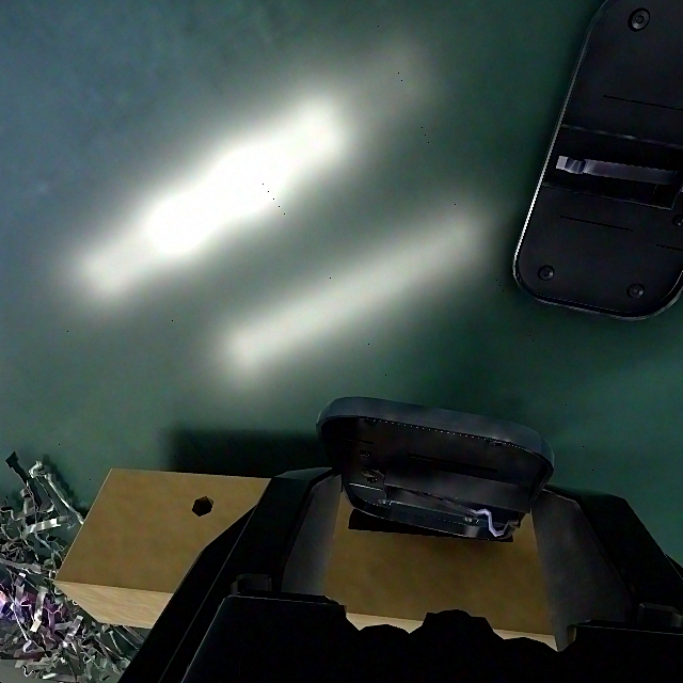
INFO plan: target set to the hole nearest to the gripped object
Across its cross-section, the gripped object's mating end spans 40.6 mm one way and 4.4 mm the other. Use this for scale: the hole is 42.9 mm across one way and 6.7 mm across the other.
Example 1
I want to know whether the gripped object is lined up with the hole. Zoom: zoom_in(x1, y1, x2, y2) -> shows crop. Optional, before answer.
zoom_in(273, 230, 683, 640)
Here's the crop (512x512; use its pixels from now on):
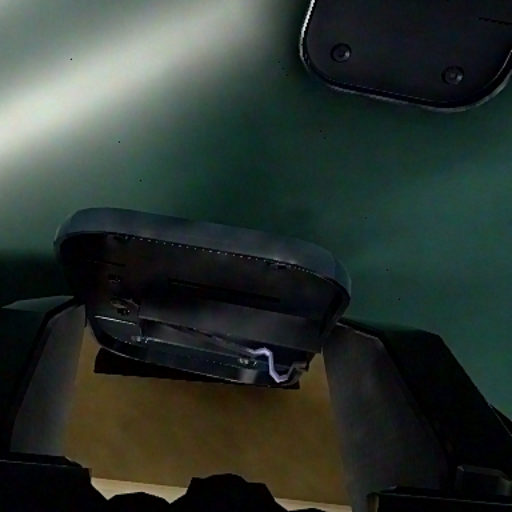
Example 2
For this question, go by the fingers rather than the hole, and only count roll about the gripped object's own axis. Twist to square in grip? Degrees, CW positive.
-8°
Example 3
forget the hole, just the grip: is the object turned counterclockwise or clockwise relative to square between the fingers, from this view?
clockwise
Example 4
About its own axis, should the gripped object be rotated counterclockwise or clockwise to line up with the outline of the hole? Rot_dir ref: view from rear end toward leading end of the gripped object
counterclockwise
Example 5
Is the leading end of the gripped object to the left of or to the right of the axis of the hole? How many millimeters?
0 mm
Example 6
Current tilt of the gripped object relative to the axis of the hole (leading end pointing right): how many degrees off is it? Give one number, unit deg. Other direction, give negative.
-1
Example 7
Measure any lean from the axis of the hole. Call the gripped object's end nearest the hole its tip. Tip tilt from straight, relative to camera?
15° away from the camera.
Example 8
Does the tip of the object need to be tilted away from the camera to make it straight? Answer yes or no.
no
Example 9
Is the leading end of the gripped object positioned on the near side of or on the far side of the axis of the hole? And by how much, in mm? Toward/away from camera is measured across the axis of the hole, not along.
0 mm
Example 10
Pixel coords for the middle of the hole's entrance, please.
(194, 366)
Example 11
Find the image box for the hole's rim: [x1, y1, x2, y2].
[93, 345, 299, 388]
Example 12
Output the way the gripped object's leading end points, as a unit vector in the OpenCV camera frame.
[0.13, 0.52, 0.84]
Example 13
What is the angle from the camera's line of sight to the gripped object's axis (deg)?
13°
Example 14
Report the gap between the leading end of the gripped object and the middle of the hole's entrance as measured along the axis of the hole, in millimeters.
1 mm
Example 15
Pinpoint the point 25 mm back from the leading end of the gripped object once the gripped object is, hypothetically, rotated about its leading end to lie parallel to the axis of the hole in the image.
(191, 297)
